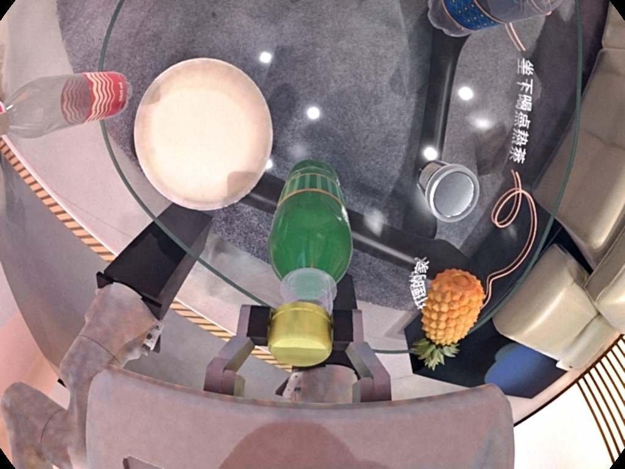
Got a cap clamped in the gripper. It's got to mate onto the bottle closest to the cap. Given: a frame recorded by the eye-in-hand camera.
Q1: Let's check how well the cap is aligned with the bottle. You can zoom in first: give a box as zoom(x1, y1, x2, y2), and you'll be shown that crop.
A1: zoom(260, 280, 360, 380)
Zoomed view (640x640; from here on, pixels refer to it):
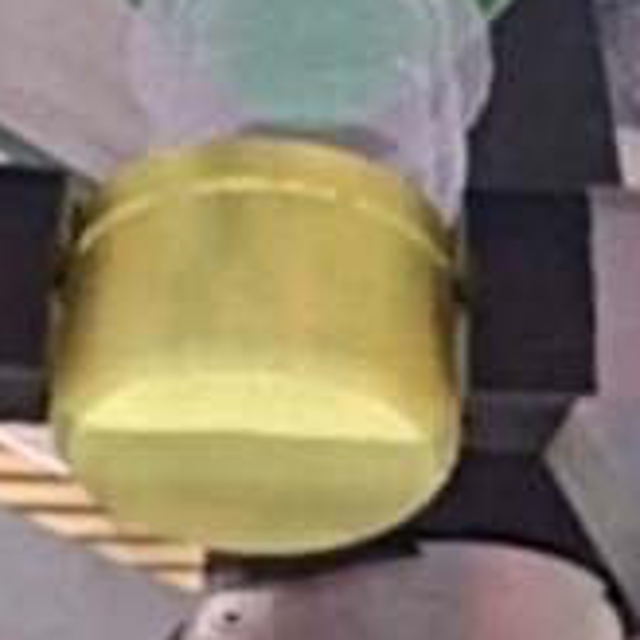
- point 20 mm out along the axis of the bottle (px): (297, 400)
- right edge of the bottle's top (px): (458, 214)
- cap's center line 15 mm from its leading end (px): (254, 421)
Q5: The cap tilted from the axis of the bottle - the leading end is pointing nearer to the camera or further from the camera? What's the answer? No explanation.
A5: nearer
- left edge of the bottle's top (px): (150, 199)
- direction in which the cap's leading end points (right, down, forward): [0.02, -0.56, 0.83]
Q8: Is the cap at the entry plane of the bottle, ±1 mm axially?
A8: no
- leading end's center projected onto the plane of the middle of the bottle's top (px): (266, 209)
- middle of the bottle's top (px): (304, 208)
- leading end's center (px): (263, 264)
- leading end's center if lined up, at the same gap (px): (302, 264)
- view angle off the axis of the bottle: 47 degrees
